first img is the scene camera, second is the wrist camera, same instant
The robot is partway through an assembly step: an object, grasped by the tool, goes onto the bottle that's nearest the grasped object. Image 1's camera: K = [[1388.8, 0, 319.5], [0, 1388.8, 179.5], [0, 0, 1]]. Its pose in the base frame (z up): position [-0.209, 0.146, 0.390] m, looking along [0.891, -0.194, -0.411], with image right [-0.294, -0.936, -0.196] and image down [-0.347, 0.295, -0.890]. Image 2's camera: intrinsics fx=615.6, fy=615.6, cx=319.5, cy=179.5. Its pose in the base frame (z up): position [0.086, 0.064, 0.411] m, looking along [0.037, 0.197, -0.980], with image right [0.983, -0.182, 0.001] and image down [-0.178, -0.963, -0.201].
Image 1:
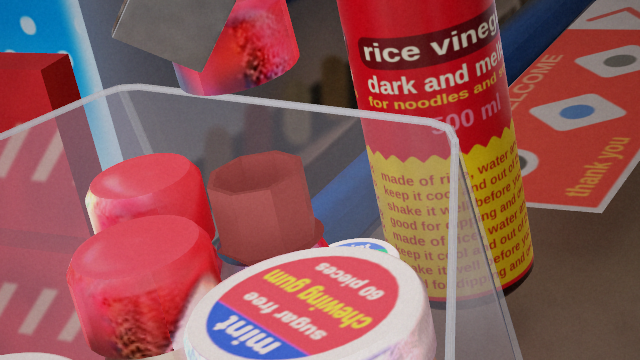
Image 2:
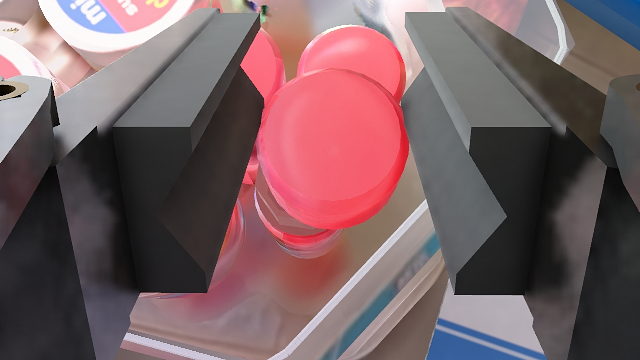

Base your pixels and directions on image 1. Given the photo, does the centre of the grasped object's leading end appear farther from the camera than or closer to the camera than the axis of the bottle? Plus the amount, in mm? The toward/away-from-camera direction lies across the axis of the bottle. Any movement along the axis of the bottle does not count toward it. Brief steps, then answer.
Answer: Image 1: leading end at (239,70), bottle at (254,172)
Image 2: leading end at (332,162), bottle at (301,175)
Let g be the gap along the axis, d the offset away from image 1's camera, and s the offset to the right in image 1
s ≈ 2.3 mm
In image 1 it looks 24.0 mm out along the axis: 0.92 g + 0.4 d = 24.0
In image 2 it looks 7.0 mm across the axis (right is positive): 0.99 d - 0.13 s = 7.0
Solving: g = 22.9 mm, d = 7.4 mm
Answer: farther, 7.4 mm

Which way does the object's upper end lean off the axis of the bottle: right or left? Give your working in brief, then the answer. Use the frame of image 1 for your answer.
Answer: Leading end at (239,70)
10 mm back along its center line: (228,30)
If it were straight, that would be at (230,30)
The difference has a component of 1.9 px left
At about 4.34 px/mm, that's 1.9 / 4.34 = 0.4 mm
Its upper end leans asin(0.4 / 10) = 2° that way, so its leading end points right
Answer: left

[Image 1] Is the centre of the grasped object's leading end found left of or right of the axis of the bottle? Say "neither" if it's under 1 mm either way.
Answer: right
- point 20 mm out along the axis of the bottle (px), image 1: (235,94)
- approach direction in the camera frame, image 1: [0.20, 0.89, 0.41]
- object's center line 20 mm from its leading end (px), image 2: (332,133)
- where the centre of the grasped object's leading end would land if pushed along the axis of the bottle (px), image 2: (330,183)
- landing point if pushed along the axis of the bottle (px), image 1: (260,158)

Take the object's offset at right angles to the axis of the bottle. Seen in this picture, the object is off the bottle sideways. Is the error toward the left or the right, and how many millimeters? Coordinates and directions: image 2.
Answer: Toward the right, 7.4 mm

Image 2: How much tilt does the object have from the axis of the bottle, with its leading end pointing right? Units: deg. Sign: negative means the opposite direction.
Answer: 1
